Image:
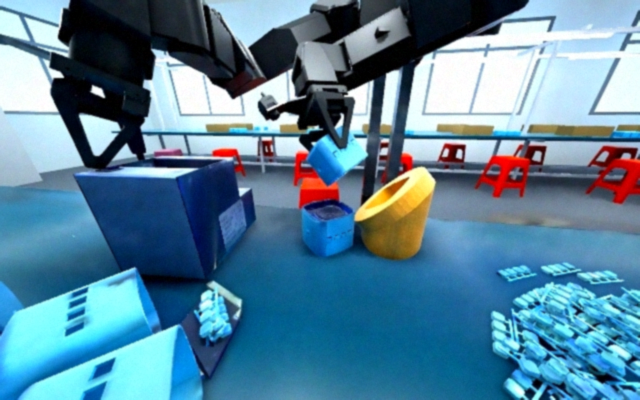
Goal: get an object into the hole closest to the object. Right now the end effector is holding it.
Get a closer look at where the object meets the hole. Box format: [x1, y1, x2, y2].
[270, 100, 430, 260]
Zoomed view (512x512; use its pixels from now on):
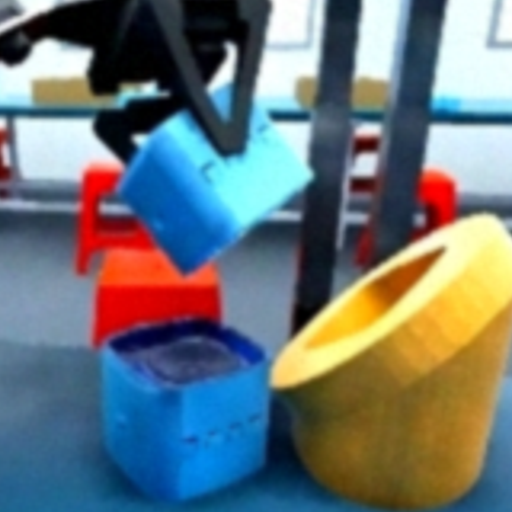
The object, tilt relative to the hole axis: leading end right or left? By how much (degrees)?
left, 2°
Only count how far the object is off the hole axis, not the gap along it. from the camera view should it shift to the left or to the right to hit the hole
to the right
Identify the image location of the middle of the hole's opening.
(370, 300)
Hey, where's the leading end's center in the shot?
(247, 230)
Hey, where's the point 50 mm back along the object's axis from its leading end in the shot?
(190, 157)
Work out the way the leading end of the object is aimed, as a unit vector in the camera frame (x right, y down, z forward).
[0.61, 0.79, 0.01]
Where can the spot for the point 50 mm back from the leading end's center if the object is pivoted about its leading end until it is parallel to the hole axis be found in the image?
(188, 159)
